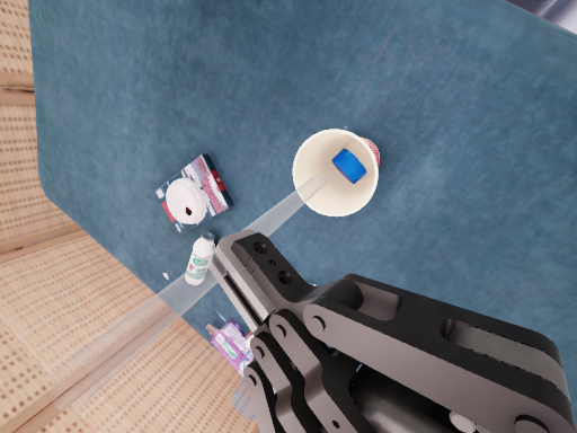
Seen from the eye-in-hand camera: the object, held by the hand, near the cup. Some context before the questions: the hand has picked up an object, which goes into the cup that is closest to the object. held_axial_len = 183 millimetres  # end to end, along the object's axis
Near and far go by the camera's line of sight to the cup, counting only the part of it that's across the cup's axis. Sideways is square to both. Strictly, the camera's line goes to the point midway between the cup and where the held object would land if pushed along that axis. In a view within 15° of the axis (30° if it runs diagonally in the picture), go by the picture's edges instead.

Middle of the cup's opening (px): (332, 175)
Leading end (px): (320, 180)
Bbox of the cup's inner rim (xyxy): [294, 132, 375, 214]
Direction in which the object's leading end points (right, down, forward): [0.45, -0.40, 0.80]
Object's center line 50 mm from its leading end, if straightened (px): (294, 195)
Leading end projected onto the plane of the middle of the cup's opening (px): (330, 174)
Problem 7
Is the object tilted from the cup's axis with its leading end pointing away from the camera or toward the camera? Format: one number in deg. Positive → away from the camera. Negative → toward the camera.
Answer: -4.1
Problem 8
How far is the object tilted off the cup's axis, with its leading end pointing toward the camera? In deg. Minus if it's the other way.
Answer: 4.1
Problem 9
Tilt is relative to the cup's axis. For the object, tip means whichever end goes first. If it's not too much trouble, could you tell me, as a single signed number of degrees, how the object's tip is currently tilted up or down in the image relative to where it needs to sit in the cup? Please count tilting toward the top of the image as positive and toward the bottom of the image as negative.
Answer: +4.0°
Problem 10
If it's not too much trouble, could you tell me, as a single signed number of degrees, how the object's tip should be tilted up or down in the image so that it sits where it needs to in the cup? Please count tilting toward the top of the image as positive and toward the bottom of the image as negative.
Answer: -4.0°
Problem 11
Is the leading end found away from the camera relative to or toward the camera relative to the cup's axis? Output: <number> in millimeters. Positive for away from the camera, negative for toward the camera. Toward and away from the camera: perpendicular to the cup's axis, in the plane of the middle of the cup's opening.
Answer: 1
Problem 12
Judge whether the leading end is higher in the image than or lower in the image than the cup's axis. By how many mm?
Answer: Higher, 2 mm
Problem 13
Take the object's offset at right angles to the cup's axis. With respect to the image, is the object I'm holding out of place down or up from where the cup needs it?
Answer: up
